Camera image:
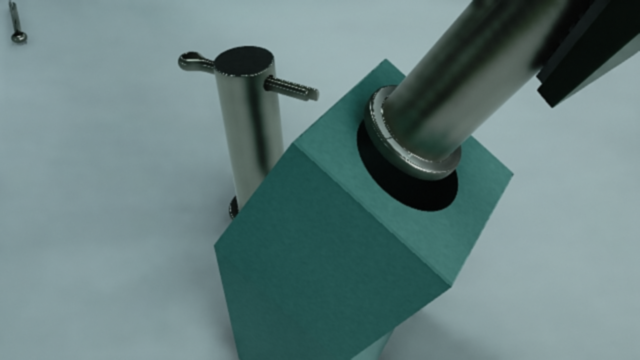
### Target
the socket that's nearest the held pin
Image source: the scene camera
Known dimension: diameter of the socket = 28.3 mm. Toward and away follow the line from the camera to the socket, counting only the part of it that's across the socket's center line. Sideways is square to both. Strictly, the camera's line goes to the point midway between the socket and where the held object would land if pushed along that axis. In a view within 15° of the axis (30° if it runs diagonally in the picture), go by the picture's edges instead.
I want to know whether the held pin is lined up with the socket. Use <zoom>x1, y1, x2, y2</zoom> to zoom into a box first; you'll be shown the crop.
<zoom>290, 0, 630, 340</zoom>
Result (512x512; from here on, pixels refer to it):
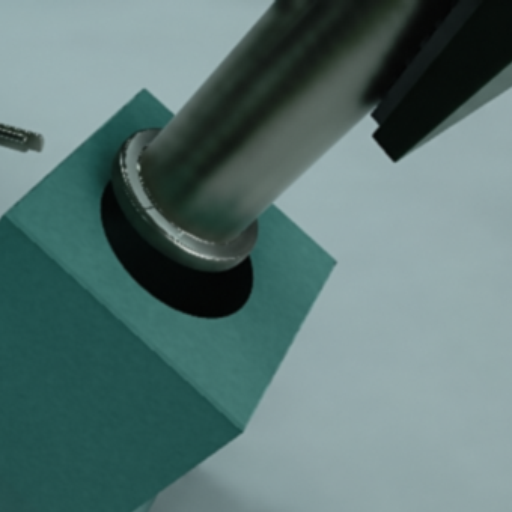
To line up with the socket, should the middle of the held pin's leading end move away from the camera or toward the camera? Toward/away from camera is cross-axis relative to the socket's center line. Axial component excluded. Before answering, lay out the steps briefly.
Leading end at (179, 204), socket at (178, 240)
Gap along the axis ≈ 1.9 mm
Pushed straight in, it lands at (172, 211)
Its miss has a component of 16.5 px away from the camera
Scale that way ≈ 3.87 px/mm
Offset = 16.5 / 3.87 = 4.3 mm
Final answer: toward
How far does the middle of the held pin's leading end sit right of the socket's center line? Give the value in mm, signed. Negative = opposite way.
-3.8
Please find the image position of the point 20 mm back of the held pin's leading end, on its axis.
(259, 121)
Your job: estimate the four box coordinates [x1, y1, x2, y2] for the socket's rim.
[100, 167, 252, 318]
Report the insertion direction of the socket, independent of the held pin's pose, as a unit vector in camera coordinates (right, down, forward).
[-0.47, 0.55, 0.69]
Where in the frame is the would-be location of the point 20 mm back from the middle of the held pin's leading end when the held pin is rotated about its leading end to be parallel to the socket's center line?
(258, 122)
